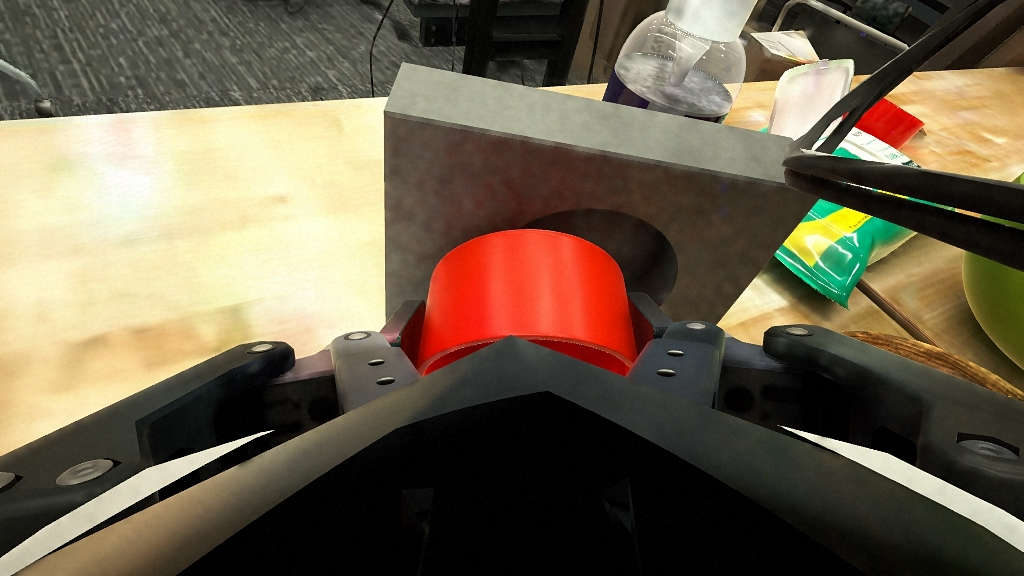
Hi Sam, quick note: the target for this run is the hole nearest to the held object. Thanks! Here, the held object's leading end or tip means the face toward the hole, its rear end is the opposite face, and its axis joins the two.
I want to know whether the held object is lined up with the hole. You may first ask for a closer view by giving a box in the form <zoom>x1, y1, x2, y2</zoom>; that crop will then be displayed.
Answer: <zoom>330, 0, 820, 490</zoom>
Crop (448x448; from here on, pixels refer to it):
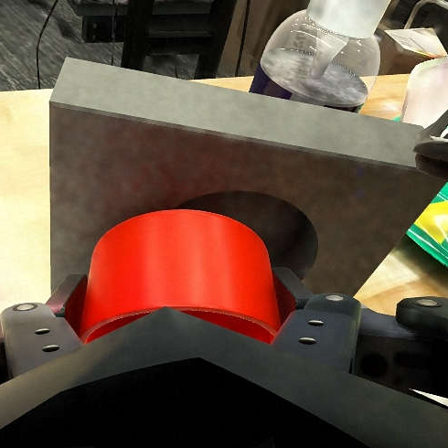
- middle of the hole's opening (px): [229, 257]
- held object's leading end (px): [179, 261]
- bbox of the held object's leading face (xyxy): [93, 206, 266, 301]
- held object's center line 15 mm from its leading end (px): [180, 299]
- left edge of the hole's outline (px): [144, 261]
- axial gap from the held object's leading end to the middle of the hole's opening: 6 mm
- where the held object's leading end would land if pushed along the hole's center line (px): [179, 248]

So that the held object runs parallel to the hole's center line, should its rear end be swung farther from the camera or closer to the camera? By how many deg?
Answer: closer, 9.2°

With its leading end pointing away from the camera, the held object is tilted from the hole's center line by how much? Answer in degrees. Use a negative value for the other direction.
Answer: -9.2

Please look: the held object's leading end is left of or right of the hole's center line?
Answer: left

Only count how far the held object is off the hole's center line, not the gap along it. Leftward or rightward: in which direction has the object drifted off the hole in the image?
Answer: Leftward

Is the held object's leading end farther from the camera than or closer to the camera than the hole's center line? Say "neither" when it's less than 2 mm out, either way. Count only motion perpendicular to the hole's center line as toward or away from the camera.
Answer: closer
